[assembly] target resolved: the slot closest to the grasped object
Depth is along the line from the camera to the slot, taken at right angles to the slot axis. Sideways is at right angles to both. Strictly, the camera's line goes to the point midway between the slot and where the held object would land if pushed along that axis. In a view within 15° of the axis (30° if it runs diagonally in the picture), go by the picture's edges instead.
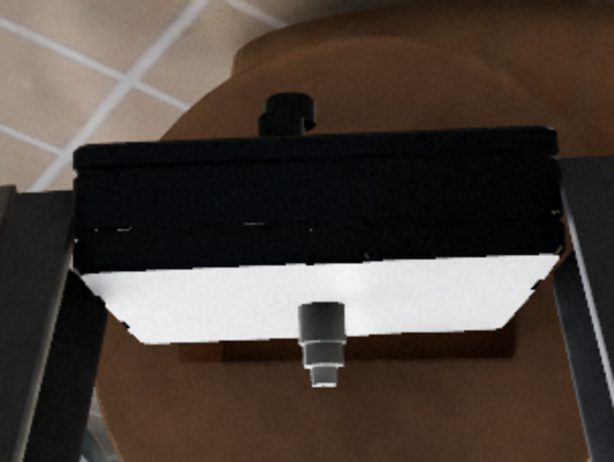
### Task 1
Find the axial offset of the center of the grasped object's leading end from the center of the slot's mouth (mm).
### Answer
17.6 mm
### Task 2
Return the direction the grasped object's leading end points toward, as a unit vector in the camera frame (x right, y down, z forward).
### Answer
[0.00, 0.20, 0.98]
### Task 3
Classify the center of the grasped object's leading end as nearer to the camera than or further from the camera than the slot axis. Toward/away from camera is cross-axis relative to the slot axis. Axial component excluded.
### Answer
Nearer
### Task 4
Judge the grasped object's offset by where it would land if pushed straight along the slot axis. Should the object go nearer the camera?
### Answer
No
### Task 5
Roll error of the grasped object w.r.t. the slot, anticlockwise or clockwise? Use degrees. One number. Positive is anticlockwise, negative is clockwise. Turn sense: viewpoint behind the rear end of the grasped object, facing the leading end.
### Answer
4.2
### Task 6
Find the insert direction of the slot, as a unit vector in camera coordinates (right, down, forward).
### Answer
[0.34, 0.18, 0.92]
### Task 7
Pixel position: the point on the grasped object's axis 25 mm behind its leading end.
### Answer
[318, 254]
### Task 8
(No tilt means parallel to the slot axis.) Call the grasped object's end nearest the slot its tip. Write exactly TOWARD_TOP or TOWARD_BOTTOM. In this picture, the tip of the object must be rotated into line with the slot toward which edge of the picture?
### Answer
TOWARD_TOP
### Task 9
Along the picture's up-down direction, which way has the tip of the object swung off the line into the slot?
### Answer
Downward
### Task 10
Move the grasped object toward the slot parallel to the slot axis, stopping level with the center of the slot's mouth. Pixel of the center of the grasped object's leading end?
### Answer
[356, 306]
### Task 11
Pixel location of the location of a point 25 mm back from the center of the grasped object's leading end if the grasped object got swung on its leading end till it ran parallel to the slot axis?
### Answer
[257, 257]
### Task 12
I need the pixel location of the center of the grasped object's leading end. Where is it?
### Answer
[319, 288]
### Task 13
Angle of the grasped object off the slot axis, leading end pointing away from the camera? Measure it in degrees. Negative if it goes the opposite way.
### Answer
17.4
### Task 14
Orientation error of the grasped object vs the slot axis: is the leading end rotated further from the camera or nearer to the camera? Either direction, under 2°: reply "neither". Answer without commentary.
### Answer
Further
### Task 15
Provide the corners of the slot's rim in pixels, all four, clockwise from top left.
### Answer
[182, 260], [515, 247], [515, 358], [177, 362]
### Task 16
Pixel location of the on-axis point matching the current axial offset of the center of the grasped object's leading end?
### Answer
[302, 289]
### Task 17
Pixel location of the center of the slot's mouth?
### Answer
[340, 307]
